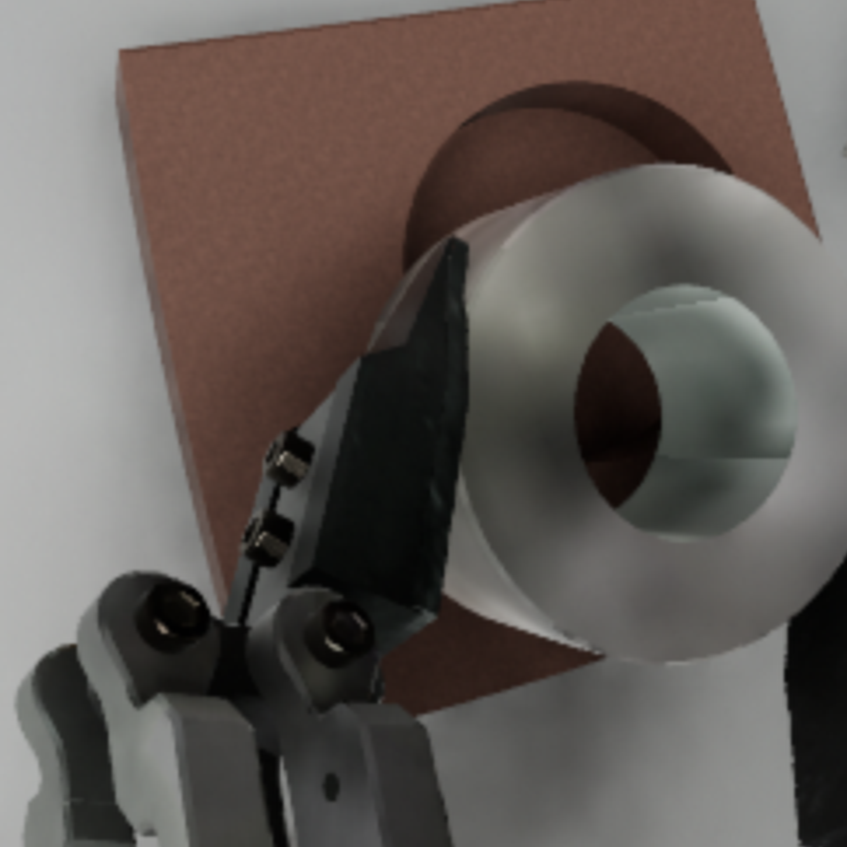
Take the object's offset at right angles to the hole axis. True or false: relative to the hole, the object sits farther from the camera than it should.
False
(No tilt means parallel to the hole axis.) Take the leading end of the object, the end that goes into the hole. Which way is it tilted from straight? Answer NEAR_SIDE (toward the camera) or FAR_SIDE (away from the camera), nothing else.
NEAR_SIDE
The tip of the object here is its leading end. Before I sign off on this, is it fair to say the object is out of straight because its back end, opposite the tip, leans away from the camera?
Yes
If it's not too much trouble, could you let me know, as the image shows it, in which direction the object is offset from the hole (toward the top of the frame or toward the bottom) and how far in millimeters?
Toward the bottom of the frame, 22.0 mm
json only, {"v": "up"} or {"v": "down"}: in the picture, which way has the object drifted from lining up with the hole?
{"v": "down"}
